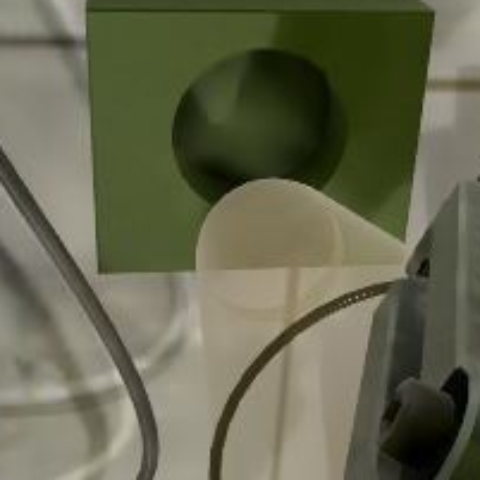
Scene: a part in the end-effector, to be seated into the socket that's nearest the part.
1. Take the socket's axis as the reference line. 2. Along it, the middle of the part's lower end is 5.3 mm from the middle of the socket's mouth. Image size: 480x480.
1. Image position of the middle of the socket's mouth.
(260, 136)

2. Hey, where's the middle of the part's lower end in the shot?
(267, 245)

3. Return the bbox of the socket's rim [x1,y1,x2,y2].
[171, 48, 347, 216]

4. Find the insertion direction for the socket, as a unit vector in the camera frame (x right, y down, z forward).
[-0.12, -0.44, 0.89]

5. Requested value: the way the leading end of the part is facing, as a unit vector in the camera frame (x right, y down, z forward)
[-0.22, -0.35, 0.91]

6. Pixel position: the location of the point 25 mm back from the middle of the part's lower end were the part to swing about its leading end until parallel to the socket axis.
(282, 293)

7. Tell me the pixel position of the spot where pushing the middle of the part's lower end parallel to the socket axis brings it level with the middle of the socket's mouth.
(264, 236)

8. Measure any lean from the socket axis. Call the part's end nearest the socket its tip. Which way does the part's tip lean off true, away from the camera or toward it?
Away

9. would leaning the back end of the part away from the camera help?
yes

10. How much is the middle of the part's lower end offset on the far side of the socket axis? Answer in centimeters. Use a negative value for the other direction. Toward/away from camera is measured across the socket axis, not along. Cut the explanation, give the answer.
+2.91

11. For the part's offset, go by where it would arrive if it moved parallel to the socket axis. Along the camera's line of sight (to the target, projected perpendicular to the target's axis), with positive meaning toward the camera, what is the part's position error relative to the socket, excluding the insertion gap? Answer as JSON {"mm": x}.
{"mm": -29.1}

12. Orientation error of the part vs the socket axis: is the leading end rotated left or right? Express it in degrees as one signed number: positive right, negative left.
-6.7

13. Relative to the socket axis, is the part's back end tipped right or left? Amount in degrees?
6.7° right

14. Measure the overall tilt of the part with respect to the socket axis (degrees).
7.4
